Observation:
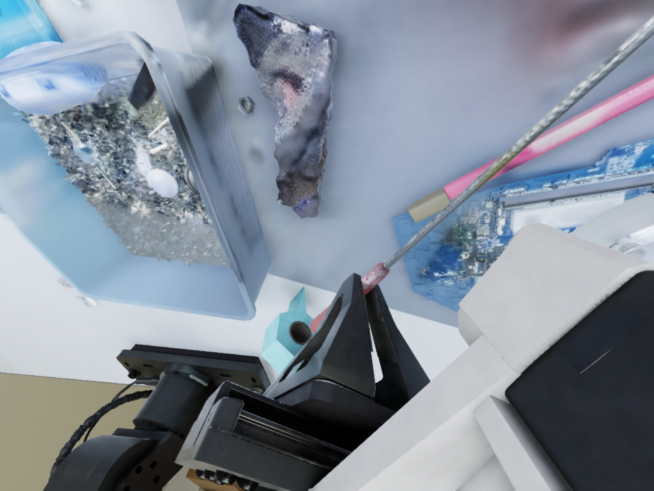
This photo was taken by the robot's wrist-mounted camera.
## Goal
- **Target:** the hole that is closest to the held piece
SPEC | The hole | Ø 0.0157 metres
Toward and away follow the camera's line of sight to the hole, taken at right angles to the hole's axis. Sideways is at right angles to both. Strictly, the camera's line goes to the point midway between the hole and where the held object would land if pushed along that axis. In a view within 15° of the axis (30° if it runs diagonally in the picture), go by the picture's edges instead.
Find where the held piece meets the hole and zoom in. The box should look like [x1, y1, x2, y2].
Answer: [260, 280, 360, 380]
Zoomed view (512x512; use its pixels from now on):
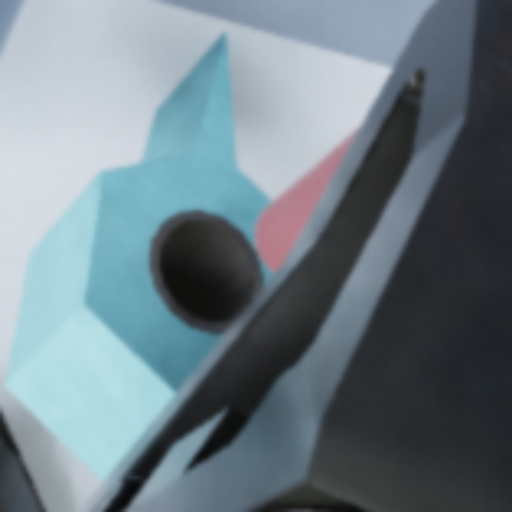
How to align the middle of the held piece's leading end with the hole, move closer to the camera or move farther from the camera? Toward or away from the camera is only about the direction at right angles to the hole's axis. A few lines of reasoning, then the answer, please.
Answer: Leading end at (284, 246), hole at (207, 270)
Gap along the axis ≈ 9.3 mm
Pushed straight in, it lands at (252, 275)
Its miss has a component of 31.4 px farther from the camera
Scale that way ≈ 5.46 px/mm
Offset = 31.4 / 5.46 = 5.8 mm
=> Closer
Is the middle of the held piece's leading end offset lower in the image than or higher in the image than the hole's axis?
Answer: Lower
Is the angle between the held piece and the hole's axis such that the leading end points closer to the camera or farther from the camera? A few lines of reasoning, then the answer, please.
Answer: Leading end at (284, 246)
10 mm back along its center line: (315, 218)
If it were straight, that would be at (319, 214)
The difference has a component of 5.1 px closer to the camera
At about 5.3 px/mm, that's 5.1 / 5.3 = 1.0 mm
Its back end leans asin(1.0 / 10) = 6° that way, so its leading end points farther from the camera
=> Farther
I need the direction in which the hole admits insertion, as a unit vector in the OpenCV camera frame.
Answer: [-0.53, 0.64, 0.56]
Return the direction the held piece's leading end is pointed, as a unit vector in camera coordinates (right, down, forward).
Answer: [-0.48, 0.60, 0.64]
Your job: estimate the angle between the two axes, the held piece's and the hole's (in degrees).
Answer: 6°
